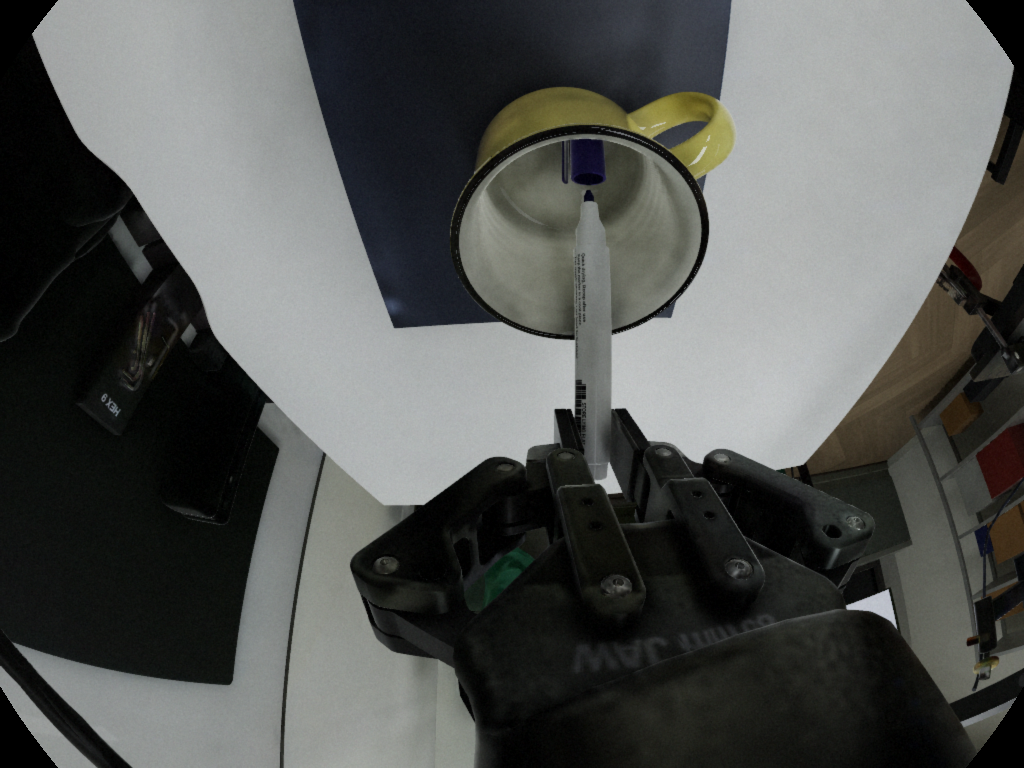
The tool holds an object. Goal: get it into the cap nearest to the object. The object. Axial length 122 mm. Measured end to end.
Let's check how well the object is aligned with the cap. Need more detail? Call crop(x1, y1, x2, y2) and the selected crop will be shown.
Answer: crop(540, 150, 640, 250)
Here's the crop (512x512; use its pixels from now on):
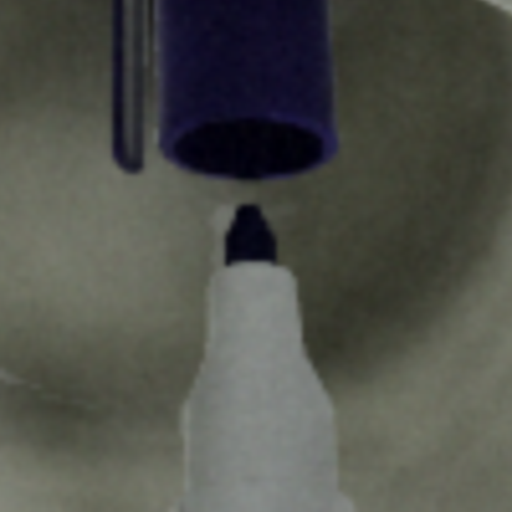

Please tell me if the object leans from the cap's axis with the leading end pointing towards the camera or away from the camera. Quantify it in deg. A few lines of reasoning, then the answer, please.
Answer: If it were straight, the object would be seen about 68° from end-on
It's seen about 62° from end-on
Its tail end leans 68 - 62 = 6° towards the camera, so its leading end points away from the camera
=> 6° away

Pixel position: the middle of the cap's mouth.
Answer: (248, 149)

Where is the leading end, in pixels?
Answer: (247, 204)

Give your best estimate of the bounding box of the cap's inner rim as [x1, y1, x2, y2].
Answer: [173, 118, 325, 177]

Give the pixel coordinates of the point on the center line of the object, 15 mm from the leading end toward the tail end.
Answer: (256, 360)

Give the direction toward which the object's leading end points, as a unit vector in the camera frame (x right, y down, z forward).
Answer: [0.01, -1.00, 0.02]

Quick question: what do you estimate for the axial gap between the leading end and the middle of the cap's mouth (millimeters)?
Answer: 6.1

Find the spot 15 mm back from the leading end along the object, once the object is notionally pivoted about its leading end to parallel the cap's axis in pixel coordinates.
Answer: (252, 367)

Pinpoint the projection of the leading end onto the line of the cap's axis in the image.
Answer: (251, 212)

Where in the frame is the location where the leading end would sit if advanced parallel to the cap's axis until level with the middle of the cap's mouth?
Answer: (245, 140)
